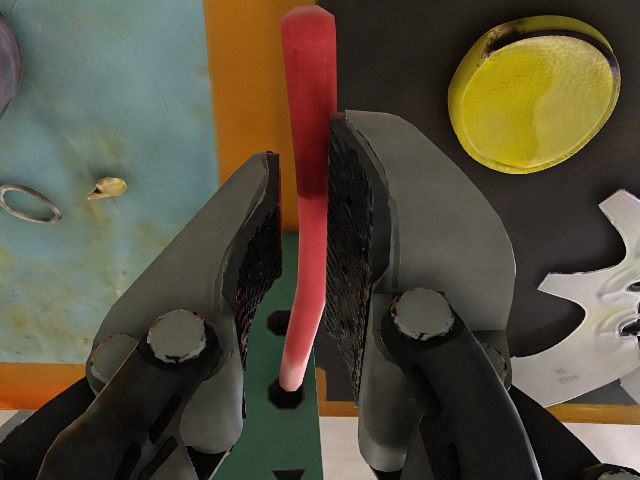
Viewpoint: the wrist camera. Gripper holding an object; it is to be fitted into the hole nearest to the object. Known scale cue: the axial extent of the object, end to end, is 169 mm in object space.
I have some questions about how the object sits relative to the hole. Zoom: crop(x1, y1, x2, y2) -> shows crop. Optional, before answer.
crop(220, 310, 350, 440)
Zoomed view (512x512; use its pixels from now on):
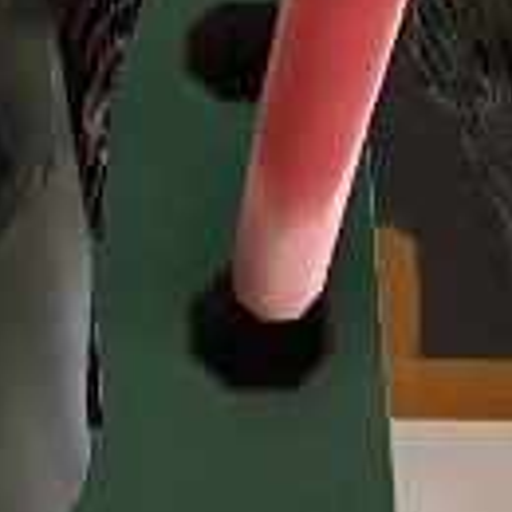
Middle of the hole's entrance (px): (259, 327)
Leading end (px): (277, 275)
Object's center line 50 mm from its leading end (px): (284, 71)
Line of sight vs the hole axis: 33.4 degrees
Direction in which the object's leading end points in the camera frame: [-0.05, 0.51, 0.86]
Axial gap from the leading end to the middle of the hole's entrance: 8.9 mm
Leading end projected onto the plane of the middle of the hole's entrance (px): (275, 327)
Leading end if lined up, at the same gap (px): (261, 274)
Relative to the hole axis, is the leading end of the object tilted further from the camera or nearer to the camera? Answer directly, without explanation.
Further
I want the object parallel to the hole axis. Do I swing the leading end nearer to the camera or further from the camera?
Nearer
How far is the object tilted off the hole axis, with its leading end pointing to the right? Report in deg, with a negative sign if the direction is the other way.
0.0
